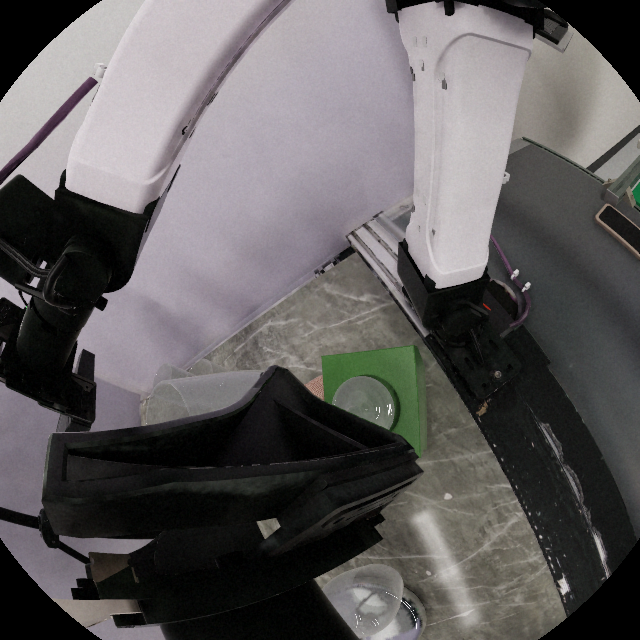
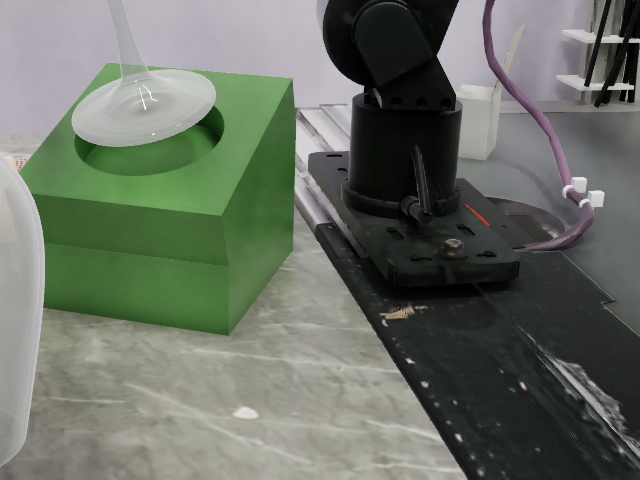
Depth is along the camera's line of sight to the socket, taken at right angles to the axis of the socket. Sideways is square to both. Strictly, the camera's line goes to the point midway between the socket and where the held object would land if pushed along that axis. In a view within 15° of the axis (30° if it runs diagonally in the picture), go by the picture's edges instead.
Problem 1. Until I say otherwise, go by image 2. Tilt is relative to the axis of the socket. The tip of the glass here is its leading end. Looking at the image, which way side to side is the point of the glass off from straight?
Right
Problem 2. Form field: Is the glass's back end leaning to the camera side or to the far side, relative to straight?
The back end leans 5.2° to the far side.
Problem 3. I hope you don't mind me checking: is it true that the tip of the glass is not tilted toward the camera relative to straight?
No
